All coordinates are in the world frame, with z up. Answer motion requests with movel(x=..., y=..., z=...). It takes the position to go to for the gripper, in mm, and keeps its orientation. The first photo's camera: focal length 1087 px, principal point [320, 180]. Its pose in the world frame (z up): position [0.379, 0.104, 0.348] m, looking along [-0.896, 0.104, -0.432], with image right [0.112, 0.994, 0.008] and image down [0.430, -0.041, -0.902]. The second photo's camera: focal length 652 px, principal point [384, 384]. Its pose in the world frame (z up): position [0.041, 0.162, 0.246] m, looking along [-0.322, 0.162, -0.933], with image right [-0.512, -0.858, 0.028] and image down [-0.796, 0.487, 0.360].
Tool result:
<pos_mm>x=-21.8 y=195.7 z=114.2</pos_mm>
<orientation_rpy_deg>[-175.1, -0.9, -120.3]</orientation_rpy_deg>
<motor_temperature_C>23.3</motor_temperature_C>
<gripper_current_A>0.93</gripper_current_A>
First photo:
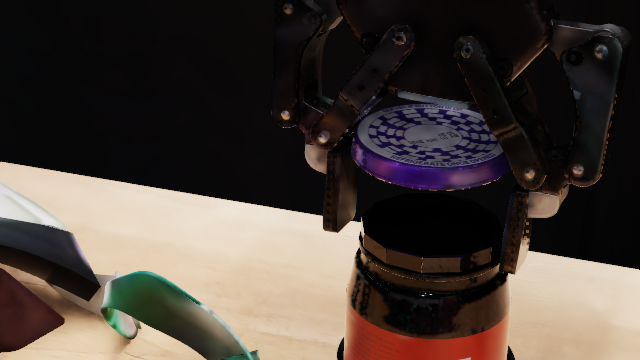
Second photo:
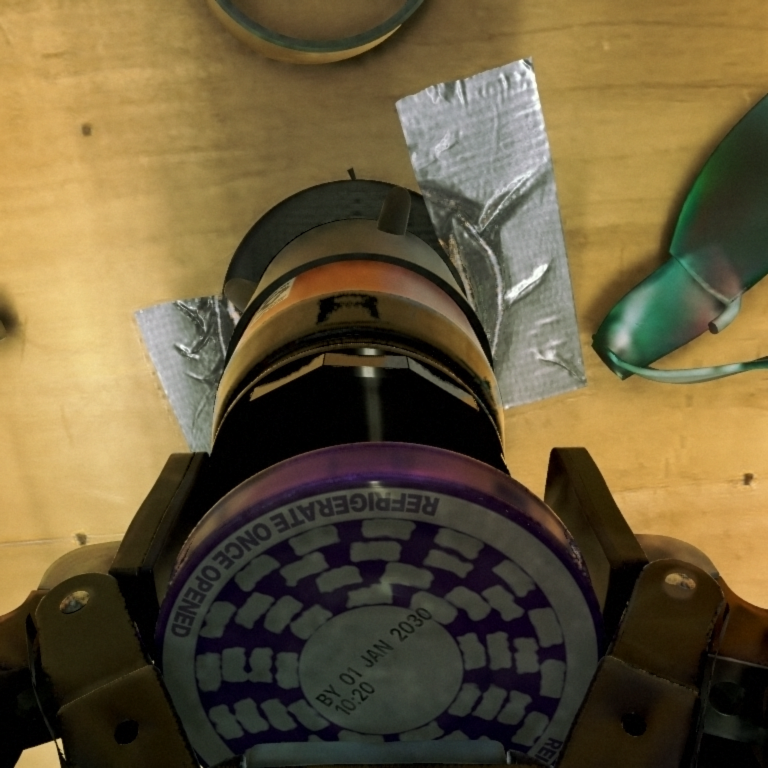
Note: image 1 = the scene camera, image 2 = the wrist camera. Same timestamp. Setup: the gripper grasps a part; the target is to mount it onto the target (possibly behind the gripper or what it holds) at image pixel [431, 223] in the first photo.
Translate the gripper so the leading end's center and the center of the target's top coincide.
movel(x=-15.9, y=196.0, z=84.8)

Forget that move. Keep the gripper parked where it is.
movel(x=-21.8, y=195.7, z=114.2)
